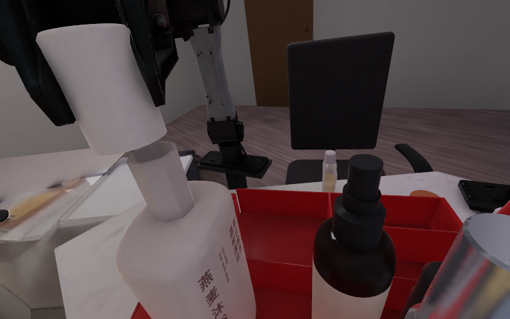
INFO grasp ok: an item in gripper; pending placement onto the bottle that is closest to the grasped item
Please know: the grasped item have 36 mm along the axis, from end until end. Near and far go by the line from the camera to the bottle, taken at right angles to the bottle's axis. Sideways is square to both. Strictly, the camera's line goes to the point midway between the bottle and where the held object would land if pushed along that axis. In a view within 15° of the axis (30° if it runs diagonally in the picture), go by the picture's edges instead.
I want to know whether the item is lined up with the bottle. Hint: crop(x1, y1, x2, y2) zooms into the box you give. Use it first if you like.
crop(0, 0, 280, 280)
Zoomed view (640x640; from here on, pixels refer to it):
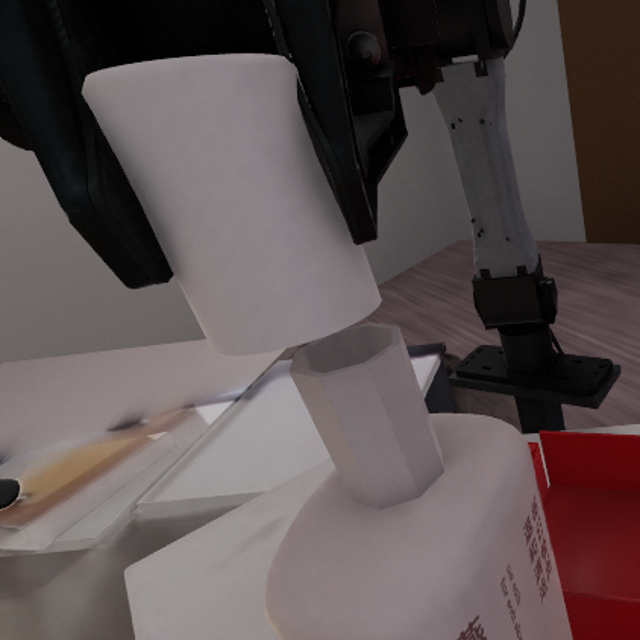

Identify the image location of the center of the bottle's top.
(346, 347)

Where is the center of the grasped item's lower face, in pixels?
(301, 319)

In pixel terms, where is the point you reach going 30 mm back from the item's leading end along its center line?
(216, 119)

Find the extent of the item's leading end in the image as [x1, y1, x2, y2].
[211, 290, 381, 355]

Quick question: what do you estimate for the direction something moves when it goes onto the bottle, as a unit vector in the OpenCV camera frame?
[0.12, 0.85, 0.51]

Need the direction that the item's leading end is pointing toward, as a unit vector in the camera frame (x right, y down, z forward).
[0.14, 0.88, 0.46]

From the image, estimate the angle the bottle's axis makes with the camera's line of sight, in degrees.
67°

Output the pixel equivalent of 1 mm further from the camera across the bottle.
2.1

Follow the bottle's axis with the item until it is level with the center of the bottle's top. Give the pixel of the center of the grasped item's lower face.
(323, 368)

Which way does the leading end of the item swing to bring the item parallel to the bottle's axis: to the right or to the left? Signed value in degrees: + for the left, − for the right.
-1

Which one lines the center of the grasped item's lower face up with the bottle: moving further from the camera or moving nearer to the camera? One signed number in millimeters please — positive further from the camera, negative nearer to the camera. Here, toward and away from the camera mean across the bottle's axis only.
5.6

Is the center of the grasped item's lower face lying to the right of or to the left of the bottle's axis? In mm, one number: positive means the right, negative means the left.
-4.9

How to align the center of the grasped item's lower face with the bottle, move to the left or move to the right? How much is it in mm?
right, 4.9 mm

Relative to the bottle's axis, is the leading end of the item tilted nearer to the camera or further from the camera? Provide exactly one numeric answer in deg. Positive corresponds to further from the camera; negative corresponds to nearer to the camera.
-4

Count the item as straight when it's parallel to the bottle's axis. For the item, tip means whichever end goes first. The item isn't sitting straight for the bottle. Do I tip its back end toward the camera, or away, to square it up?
Toward
